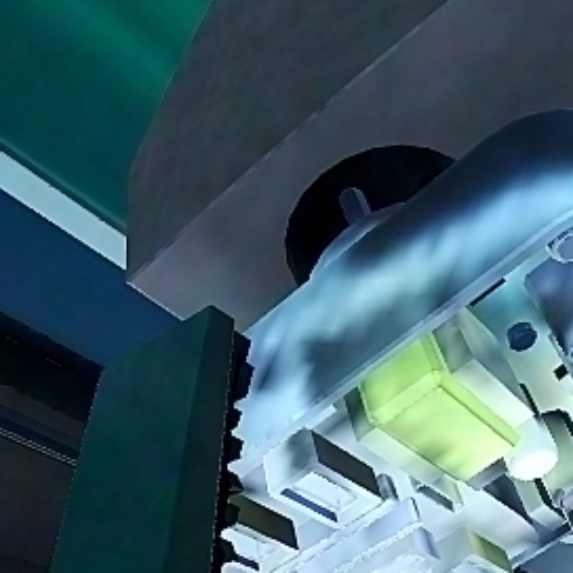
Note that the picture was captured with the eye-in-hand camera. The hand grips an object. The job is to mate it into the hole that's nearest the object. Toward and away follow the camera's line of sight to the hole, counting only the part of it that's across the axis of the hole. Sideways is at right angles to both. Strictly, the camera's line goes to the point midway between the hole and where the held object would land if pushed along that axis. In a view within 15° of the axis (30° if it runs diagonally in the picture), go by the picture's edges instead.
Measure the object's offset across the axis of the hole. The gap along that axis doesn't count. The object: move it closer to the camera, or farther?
Farther
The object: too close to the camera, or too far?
Too close
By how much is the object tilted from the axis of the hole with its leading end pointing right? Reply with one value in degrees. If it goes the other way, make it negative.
-0.5
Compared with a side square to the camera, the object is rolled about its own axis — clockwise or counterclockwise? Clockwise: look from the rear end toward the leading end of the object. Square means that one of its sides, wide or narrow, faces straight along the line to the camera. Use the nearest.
Counterclockwise
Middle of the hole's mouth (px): (387, 236)
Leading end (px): (380, 223)
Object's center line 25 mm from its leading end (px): (419, 308)
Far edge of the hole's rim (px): (418, 306)
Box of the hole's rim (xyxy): [284, 144, 485, 316]
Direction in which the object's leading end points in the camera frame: [-0.17, -0.64, 0.75]
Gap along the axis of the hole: 1.1 mm
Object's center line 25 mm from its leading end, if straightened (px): (417, 309)
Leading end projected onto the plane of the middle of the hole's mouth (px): (379, 220)
